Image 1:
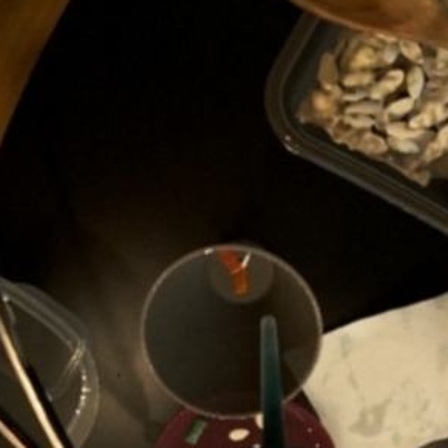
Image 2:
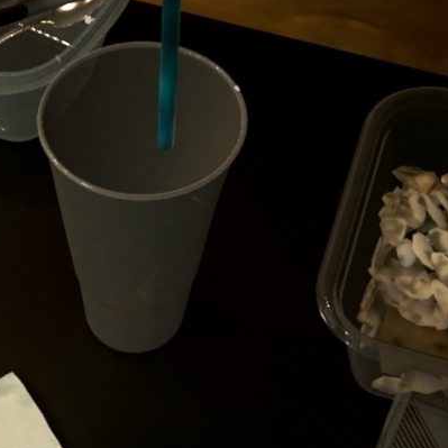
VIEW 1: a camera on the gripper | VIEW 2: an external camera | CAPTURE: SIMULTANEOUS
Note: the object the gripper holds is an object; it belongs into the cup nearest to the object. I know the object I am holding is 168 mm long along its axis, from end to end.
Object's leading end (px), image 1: [268, 321]
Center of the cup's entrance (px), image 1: [230, 337]
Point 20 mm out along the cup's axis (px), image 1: [228, 350]
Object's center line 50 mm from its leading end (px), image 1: [270, 357]
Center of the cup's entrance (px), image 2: [141, 115]
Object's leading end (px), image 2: [165, 145]
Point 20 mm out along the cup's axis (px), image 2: [142, 85]
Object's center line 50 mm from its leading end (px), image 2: [169, 66]
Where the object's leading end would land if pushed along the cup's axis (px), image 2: [165, 146]
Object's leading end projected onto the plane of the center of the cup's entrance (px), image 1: [268, 321]

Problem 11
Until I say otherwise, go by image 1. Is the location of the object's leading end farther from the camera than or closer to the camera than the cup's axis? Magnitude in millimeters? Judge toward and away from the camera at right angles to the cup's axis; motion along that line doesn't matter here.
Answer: Closer, 9.7 mm

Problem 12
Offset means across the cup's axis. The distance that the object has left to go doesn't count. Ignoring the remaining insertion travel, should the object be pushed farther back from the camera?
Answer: Yes.
